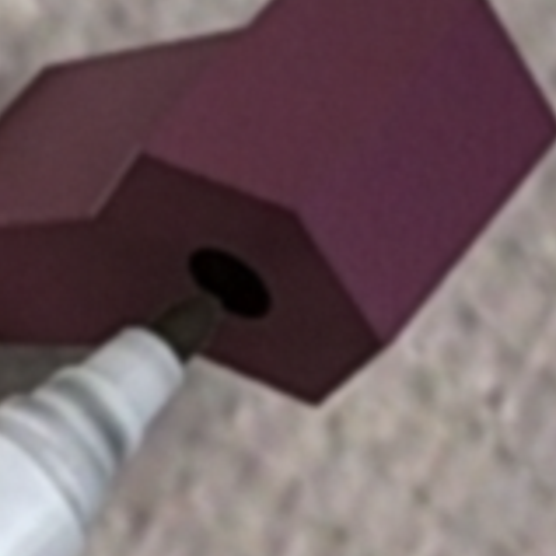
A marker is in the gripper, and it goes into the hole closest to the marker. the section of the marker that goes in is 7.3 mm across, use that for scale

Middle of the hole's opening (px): (229, 283)
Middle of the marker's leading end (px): (212, 299)
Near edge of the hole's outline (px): (245, 264)
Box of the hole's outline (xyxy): [188, 247, 271, 318]
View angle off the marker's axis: 60.2°
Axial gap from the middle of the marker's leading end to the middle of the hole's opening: 2.7 mm
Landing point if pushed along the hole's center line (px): (230, 279)
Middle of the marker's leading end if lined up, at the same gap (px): (212, 303)
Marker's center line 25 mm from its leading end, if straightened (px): (45, 496)
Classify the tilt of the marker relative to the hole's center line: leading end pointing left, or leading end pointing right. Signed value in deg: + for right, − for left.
5.1
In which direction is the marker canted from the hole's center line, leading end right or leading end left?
Right
